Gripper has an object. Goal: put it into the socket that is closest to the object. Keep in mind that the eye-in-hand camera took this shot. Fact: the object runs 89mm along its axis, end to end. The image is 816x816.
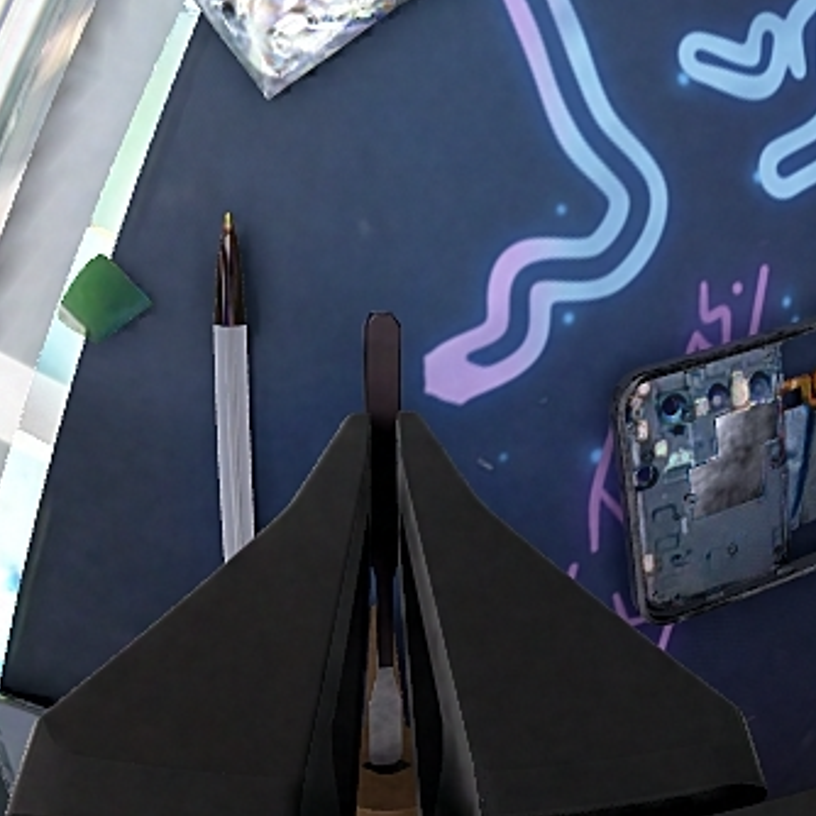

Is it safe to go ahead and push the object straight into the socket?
Yes. It's lined up and straight, so slide it straight in.

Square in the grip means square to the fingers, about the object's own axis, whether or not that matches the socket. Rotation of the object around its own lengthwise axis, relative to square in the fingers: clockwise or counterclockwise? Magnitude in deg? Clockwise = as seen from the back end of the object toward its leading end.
Unclear from this view: probably between 5° clockwise and 23° counterclockwise. A closer look or another angle would help.

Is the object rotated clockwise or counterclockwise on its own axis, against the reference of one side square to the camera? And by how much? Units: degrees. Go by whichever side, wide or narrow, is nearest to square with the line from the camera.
Hard to tell from this view: probably between 0° and 28° counterclockwise. A closer look or another angle would help.
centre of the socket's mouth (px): [386, 765]
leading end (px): [385, 764]
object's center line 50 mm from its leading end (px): [384, 546]
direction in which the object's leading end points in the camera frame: [0.01, 1.00, 0.06]

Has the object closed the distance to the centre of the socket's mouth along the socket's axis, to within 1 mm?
yes
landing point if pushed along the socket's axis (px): [385, 764]
